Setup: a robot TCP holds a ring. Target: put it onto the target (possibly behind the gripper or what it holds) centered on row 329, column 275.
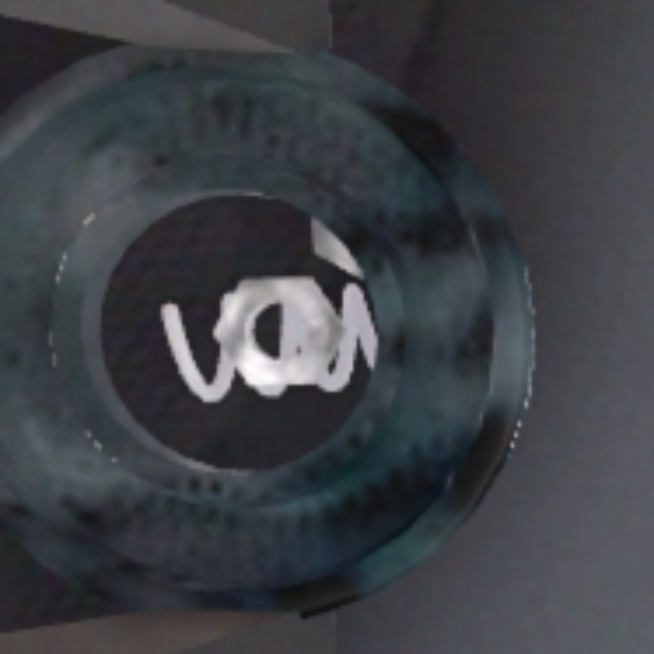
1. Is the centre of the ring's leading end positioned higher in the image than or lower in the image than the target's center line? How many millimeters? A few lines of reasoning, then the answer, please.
Leading end at (245, 333), target at (275, 329)
Gap along the axis ≈ 3.8 mm
Pushed straight on, it lands at (253, 333)
Its miss has a component of 4.2 px down in the image
Scale that way ≈ 11.85 px/mm
Offset = 4.2 / 11.85 = 0.4 mm
=> Lower, 0.4 mm
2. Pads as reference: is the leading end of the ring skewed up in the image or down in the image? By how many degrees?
Down, 1°
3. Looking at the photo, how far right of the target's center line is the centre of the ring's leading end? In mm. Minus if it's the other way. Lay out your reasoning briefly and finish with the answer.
Leading end at (245, 333), target at (275, 329)
Gap along the axis ≈ 3.8 mm
Pushed straight on, it lands at (253, 333)
Its miss has a component of 22.6 px left
Scale that way ≈ 12.44 px/mm
Offset = 22.6 / 12.44 = 1.8 mm
=> -1.8
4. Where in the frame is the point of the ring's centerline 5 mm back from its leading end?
(230, 332)
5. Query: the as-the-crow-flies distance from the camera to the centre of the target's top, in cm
20.4 cm
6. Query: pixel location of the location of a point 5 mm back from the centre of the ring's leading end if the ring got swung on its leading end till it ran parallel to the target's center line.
(234, 333)
